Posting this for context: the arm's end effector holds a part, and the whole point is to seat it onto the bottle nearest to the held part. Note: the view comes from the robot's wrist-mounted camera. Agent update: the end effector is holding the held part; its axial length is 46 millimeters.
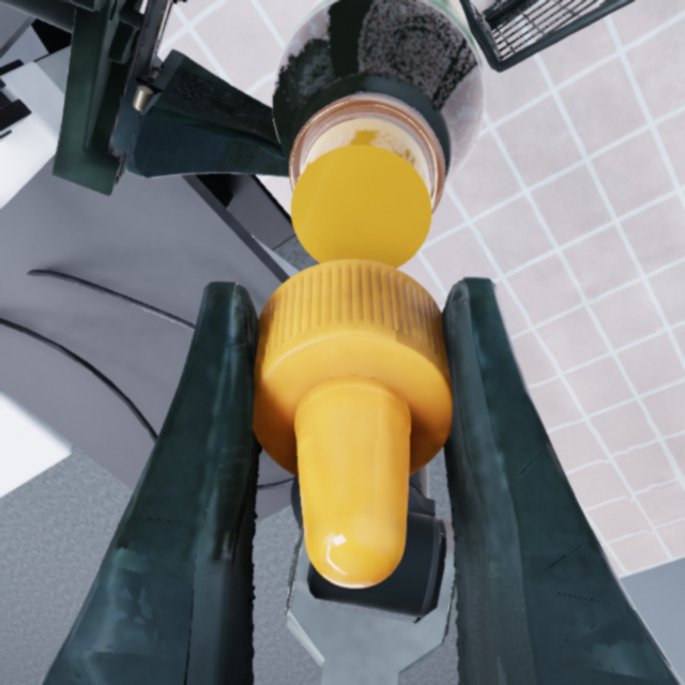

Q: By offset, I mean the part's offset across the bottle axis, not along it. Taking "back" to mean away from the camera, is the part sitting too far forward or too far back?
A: too far back
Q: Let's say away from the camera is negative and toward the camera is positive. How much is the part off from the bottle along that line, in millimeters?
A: -14 mm
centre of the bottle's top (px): (360, 214)
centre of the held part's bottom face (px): (350, 342)
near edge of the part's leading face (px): (364, 258)
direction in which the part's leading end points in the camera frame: [0.00, -0.56, 0.83]
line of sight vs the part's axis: 34°
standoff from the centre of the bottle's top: 19 mm
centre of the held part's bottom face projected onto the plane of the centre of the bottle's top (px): (359, 285)
